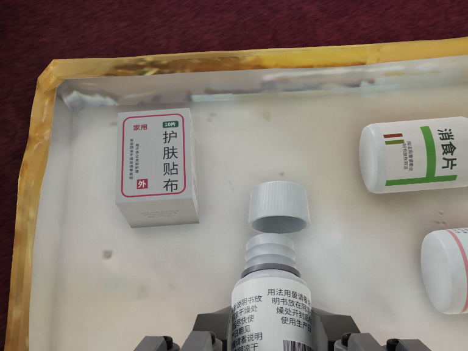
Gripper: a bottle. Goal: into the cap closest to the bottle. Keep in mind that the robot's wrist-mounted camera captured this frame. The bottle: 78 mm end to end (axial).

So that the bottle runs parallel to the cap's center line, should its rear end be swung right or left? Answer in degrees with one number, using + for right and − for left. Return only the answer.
-1
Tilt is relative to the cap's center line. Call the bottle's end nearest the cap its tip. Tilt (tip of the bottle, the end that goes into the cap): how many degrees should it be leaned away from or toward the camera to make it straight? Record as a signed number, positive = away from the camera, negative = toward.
-14°
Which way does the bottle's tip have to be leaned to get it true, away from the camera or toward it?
Toward
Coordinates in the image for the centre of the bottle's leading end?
(269, 245)
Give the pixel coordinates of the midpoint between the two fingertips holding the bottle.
(270, 312)
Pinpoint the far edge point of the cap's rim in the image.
(279, 233)
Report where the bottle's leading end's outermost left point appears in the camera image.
(246, 246)
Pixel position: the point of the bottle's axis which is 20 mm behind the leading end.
(270, 286)
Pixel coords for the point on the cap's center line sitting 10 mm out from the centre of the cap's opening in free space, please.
(279, 246)
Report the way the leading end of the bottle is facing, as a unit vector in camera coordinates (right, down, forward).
[0.02, -0.79, 0.62]
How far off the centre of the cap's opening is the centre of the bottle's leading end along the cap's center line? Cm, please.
0.97 cm
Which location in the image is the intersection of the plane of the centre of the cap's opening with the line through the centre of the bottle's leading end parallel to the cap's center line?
(269, 225)
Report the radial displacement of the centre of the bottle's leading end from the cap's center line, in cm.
0.44
